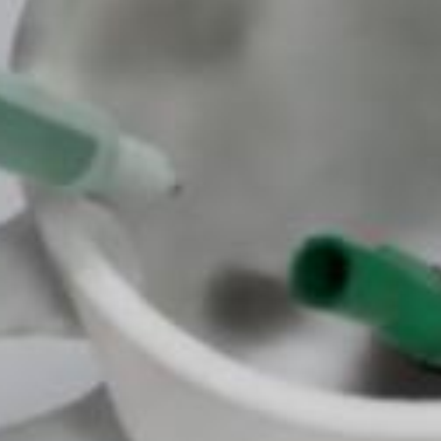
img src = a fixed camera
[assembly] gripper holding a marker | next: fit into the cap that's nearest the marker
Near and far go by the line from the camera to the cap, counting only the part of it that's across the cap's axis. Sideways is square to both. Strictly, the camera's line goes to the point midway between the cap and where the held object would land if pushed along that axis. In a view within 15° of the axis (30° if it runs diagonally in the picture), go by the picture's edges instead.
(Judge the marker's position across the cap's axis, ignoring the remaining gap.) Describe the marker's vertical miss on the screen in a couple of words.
Too far up
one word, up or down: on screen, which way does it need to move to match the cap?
down
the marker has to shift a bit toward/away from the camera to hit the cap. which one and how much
toward, 5 mm
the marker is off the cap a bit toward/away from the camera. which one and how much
away, 5 mm
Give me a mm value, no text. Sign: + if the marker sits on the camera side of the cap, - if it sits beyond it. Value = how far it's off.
-5
